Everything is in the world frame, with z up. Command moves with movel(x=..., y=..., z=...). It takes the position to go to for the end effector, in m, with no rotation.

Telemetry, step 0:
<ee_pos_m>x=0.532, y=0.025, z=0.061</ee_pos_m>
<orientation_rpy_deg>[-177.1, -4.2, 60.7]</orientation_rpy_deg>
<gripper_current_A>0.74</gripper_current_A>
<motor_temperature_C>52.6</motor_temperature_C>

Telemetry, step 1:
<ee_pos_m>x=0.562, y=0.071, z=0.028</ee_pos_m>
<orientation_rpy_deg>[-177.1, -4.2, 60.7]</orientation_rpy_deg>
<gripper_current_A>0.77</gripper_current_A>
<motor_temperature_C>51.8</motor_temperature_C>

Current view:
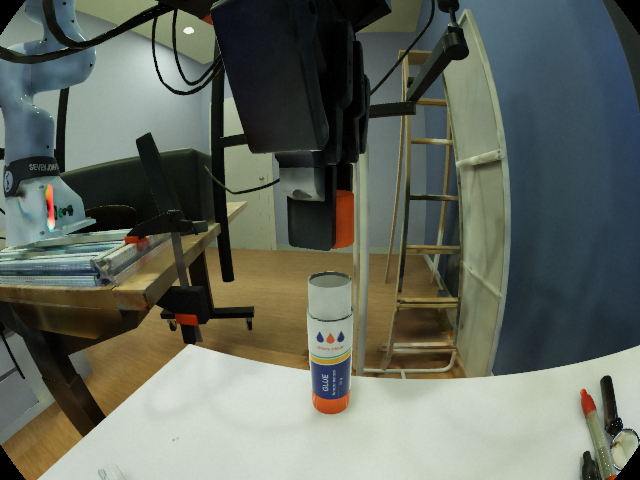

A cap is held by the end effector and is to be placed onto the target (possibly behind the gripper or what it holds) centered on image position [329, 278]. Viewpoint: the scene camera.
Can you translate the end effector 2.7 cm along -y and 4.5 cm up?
movel(x=0.562, y=0.044, z=0.073)
